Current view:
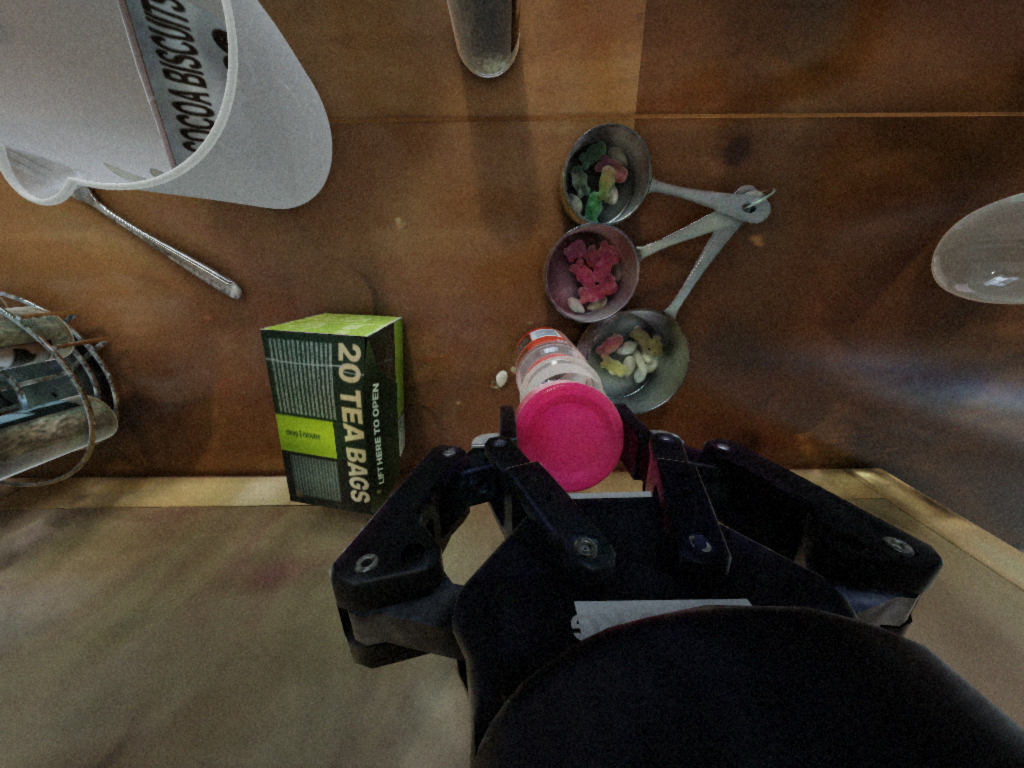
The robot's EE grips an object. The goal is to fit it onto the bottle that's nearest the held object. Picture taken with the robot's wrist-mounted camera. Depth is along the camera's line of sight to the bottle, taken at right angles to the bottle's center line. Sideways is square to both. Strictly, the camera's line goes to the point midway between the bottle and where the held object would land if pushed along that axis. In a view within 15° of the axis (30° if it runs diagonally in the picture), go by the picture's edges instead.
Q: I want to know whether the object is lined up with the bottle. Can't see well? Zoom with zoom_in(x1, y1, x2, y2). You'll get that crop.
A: zoom_in(490, 290, 690, 490)
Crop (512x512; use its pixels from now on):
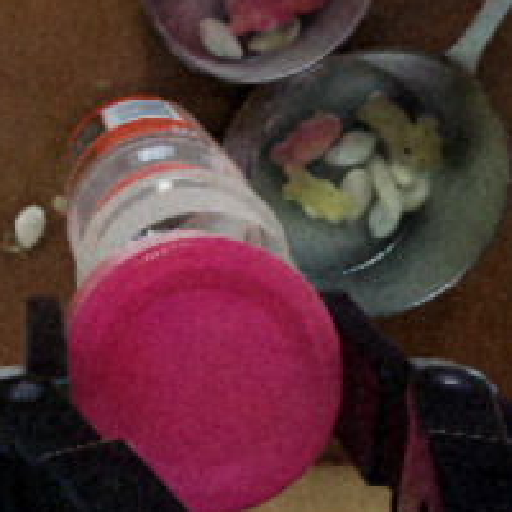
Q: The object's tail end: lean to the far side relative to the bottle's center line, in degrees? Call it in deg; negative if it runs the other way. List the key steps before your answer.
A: Leading end at (185,359)
20 mm back along its center line: (204,381)
If it were straight, that would be at (202,411)
The difference has a component of 25.1 px to the near side
At about 4.84 px/mm, that's 25.1 / 4.84 = 5.2 mm
Its tail end leans asin(5.2 / 20) = 15° that way, so its leading end points to the far side
=> -15
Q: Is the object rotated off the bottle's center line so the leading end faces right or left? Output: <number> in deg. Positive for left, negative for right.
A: 7
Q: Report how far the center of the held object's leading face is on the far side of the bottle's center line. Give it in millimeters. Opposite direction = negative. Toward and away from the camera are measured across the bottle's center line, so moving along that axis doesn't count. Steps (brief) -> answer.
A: Leading end at (185,359), bottle at (185,279)
Gap along the axis ≈ 29.5 mm
Pushed straight on, it lands at (165,301)
Its miss has a component of 13.5 px to the far side
Scale that way ≈ 3.86 px/mm
Offset = 13.5 / 3.86 = 3.5 mm
=> 3.5
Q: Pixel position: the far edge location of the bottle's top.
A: (217,365)
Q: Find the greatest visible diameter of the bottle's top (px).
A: 208 px
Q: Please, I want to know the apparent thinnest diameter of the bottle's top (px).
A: 188 px
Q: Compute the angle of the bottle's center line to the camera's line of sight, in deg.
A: 24°
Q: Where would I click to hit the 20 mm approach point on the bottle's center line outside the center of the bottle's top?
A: (200,315)
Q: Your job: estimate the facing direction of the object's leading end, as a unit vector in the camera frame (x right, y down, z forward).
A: [-0.02, -0.05, 1.00]
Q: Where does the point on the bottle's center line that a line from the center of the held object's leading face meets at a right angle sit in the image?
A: (208,334)
